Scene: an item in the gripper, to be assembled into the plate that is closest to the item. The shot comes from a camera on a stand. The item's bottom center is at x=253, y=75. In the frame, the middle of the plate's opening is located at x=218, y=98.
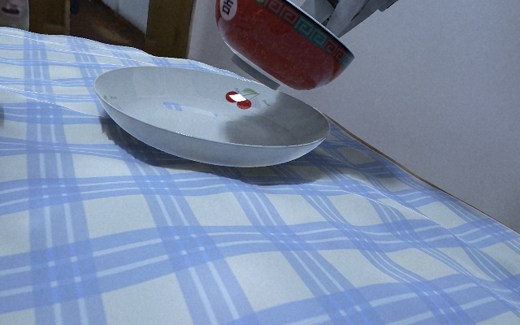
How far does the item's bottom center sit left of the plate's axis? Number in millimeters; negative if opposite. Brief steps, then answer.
Bottom at x=253, y=75, plate at x=218, y=98
Gap along the axis ≈ 26.0 mm
Pushed straight in, it lands at x=247, y=106
Its miss has a component of 29.6 px right
Scale that way ≈ 1.22 px/mm
Offset = 29.6 / 1.22 = 24.3 mm
So: -24.3

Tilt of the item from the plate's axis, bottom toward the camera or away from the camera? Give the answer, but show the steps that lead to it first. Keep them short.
If it were straight, the item would be seen about 79° from end-on
It's seen about 85° from end-on
Its rear end leans 85 - 79 = 6° away from the camera, so its bottom points toward the camera
So: toward

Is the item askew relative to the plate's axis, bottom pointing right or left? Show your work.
Bottom at x=253, y=75
50 mm back along its center line: x=290, y=19
If it were straight, that would be at x=268, y=9
The difference has a component of 24.4 px right
At about 1.33 px/mm, that's 24.4 / 1.33 = 18.3 mm
Its rear end leans asin(18.3 / 50) = 21° that way, so its bottom points left
So: left

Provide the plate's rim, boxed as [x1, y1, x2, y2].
[96, 66, 328, 145]

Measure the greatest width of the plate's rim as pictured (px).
237

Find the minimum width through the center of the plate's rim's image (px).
65

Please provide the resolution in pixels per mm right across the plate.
1.2

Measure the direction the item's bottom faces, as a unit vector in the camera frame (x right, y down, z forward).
[-0.56, 0.79, 0.26]
